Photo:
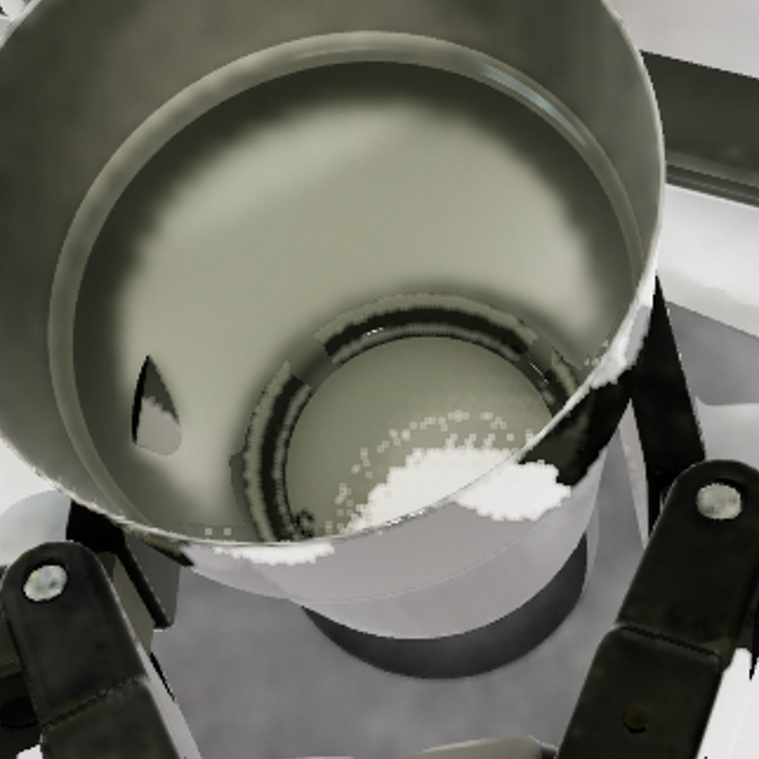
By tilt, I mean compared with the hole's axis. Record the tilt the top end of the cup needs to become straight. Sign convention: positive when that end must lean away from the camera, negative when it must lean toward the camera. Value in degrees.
4°

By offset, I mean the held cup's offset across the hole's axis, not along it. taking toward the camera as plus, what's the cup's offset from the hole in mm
+0.8 mm

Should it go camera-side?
No.

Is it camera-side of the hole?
Yes.

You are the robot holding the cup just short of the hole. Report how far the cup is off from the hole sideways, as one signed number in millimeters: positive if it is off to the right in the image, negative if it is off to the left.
-2.5 mm

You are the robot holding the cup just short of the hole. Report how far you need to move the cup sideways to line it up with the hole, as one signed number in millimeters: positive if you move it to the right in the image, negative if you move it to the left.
+2.5 mm

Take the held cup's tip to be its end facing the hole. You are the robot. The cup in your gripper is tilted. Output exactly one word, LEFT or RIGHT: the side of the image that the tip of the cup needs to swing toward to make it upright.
LEFT
